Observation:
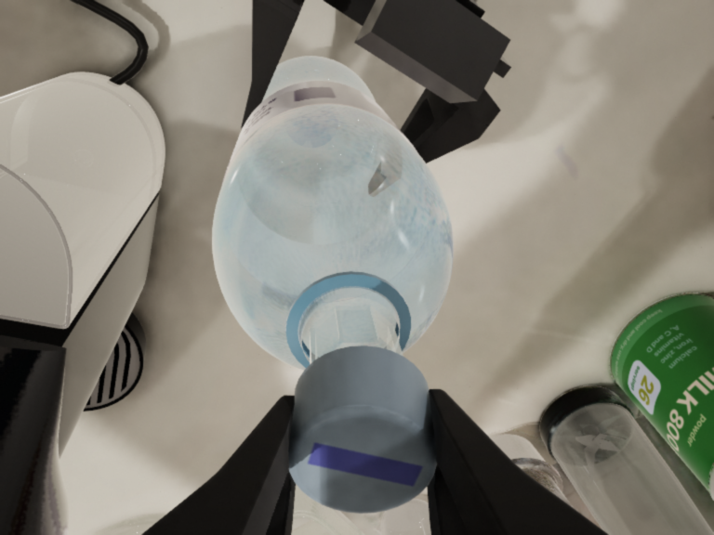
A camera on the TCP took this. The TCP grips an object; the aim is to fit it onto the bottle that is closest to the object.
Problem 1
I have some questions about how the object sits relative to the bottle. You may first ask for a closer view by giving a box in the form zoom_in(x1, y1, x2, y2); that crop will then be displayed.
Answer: zoom_in(260, 290, 480, 510)
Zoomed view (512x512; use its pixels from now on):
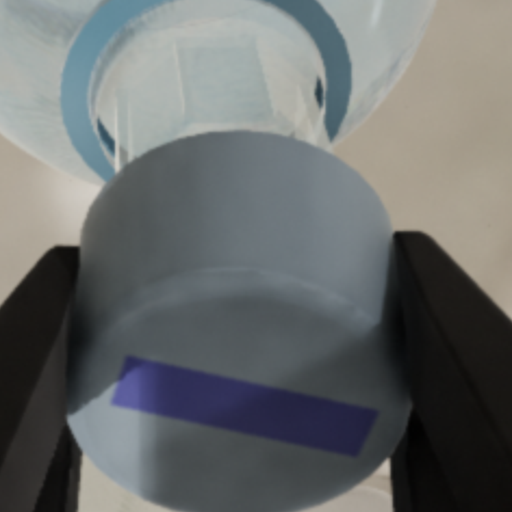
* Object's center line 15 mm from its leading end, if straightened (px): [260, 384]
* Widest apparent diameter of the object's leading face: 316 px
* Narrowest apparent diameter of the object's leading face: 240 px
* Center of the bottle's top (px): [226, 199]
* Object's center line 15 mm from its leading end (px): [237, 387]
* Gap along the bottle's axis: 11.0 mm
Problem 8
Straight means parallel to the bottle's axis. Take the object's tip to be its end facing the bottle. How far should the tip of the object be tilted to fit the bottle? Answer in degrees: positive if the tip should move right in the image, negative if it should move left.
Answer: -7°
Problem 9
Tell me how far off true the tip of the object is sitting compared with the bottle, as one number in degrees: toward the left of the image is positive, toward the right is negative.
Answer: -7°
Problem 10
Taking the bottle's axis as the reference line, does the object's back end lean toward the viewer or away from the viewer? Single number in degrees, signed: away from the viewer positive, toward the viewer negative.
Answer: 0
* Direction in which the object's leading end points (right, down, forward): [0.01, -0.47, 0.88]
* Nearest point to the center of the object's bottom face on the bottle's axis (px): [240, 275]
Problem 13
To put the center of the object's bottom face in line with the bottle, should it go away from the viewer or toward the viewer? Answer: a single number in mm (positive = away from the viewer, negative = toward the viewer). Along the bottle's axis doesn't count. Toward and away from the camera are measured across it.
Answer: +2.1
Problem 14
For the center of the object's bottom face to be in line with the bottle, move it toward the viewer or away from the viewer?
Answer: Away
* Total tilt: 7 degrees
